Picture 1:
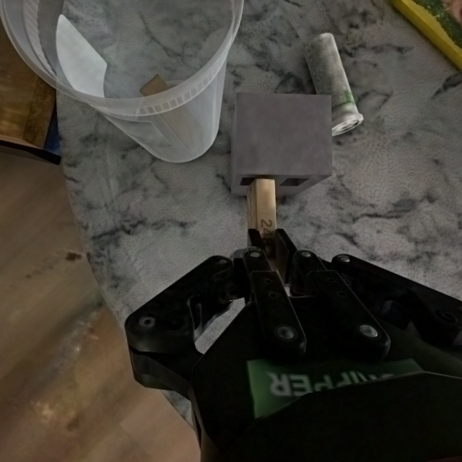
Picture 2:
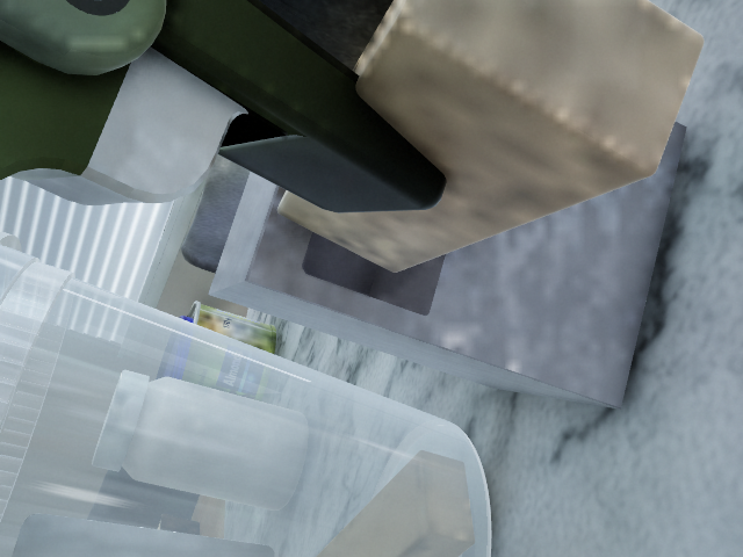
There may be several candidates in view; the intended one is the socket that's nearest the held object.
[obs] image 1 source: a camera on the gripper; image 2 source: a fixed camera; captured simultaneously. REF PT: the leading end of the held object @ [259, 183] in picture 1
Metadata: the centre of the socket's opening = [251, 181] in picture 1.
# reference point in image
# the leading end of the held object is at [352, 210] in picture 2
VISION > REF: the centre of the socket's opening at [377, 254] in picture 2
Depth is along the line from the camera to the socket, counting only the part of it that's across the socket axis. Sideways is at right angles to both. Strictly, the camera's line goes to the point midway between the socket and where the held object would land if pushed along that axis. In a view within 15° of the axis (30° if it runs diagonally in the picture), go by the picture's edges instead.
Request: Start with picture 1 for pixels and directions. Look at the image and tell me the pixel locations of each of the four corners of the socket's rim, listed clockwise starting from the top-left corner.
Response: [242, 177], [264, 177], [258, 185], [239, 185]

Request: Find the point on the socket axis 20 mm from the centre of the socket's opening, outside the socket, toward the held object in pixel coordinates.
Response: [251, 207]

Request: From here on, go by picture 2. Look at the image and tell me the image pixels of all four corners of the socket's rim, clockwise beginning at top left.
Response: [325, 189], [450, 239], [427, 317], [299, 271]

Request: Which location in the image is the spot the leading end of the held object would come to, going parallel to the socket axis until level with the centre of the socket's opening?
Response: [346, 213]

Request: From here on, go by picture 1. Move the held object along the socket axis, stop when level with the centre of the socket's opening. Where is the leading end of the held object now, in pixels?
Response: [259, 179]

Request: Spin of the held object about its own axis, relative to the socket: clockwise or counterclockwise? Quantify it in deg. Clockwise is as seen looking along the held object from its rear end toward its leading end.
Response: Clockwise, 8 deg

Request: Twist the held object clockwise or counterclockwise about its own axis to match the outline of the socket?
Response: Counterclockwise

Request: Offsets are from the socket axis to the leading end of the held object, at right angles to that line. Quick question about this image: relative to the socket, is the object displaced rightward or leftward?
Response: It's displaced rightward.

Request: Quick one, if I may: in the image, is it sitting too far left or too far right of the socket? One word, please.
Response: right

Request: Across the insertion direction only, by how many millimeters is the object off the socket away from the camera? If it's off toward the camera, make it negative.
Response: -7.4 mm

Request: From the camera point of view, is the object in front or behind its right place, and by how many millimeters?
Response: In front, 7.4 mm

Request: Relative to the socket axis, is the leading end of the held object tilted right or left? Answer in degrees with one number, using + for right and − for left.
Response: -1

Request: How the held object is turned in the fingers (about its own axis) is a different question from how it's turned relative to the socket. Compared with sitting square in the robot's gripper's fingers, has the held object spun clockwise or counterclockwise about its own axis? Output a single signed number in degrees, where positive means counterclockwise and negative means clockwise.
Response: -7

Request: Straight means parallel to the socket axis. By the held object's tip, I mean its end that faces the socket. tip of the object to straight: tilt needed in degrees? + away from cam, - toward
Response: -5°

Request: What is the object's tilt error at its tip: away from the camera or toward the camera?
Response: The tip is off by 5° away from the camera.

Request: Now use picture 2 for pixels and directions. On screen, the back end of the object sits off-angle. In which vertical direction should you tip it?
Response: Down

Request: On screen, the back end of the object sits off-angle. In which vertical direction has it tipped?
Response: Up
